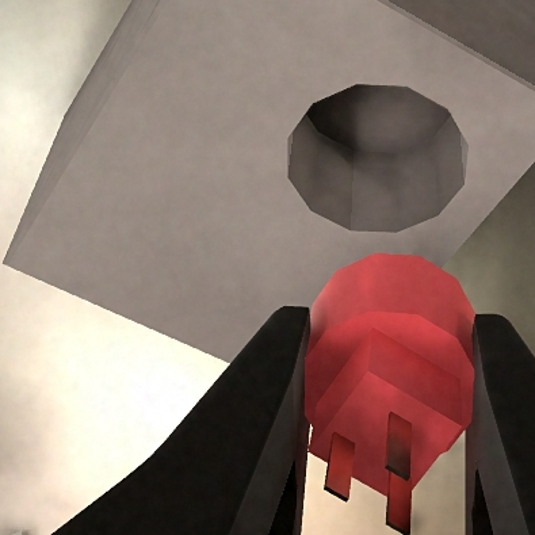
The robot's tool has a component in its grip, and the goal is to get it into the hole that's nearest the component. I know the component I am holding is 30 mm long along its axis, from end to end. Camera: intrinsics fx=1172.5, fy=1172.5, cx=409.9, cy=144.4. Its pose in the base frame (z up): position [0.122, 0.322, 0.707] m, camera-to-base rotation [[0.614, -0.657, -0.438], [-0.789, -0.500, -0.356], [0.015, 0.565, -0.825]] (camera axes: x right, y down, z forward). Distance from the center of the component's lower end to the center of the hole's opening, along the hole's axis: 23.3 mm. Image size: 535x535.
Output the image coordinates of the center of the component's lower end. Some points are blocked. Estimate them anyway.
x=393, y=324
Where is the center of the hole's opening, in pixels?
x=377, y=161
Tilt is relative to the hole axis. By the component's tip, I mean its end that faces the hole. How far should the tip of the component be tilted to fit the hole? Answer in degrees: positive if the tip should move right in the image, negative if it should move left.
-2.3°
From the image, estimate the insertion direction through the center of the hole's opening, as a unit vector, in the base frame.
[0.00, 0.00, -1.00]
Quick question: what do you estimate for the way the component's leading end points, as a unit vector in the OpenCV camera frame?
[0.02, -0.33, 0.95]
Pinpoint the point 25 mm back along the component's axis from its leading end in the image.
x=382, y=462
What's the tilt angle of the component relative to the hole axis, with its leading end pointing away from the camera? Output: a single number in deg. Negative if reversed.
15.3
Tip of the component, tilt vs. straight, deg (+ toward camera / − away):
-15.3°
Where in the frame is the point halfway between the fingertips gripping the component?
x=390, y=357
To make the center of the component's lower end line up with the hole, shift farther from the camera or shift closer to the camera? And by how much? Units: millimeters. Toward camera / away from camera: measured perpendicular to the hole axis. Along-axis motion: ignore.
closer, 4 mm
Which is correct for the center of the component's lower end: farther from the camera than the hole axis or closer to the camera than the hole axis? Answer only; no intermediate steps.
farther
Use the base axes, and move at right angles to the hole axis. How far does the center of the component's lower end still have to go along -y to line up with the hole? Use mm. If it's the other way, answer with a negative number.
-4
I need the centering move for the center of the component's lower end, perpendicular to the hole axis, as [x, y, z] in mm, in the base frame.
[2.5, 4.2, 0.0]
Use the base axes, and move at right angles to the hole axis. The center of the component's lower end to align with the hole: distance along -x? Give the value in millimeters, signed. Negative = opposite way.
-2
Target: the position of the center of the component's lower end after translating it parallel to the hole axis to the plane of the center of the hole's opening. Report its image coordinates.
x=392, y=191
